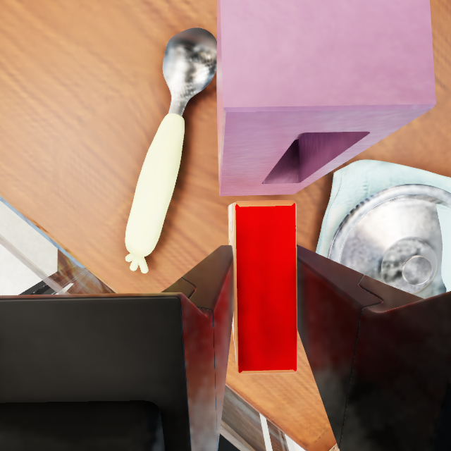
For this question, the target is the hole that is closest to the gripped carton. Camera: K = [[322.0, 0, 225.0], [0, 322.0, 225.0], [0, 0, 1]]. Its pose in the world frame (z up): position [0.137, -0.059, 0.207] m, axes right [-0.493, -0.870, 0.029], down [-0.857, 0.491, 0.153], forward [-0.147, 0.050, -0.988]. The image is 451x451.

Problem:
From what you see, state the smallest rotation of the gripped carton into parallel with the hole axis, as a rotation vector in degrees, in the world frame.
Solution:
[3, 5, 0]
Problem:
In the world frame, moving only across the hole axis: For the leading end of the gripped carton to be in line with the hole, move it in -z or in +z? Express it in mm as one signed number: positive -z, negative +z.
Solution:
-5
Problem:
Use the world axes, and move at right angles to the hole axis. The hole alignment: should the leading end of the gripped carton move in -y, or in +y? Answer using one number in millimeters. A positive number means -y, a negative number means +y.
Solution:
+16
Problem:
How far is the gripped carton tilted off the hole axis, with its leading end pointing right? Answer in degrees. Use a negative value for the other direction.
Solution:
+1.3
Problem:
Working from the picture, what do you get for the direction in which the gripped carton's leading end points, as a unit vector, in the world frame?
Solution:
[0.87, -0.48, -0.10]
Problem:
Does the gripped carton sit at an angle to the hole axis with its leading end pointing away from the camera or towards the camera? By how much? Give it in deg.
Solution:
towards, 5.6°
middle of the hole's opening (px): [299, 165]
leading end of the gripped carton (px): [252, 203]
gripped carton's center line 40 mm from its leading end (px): [254, 306]
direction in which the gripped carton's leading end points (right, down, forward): [-0.02, -1.00, -0.05]
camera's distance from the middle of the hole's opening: 12.4 cm
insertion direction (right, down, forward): [-0.03, -1.00, 0.05]
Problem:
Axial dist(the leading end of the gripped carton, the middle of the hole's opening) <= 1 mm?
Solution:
no
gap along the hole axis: 13 mm
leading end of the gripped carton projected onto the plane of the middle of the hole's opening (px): [251, 169]
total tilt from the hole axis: 5.8°
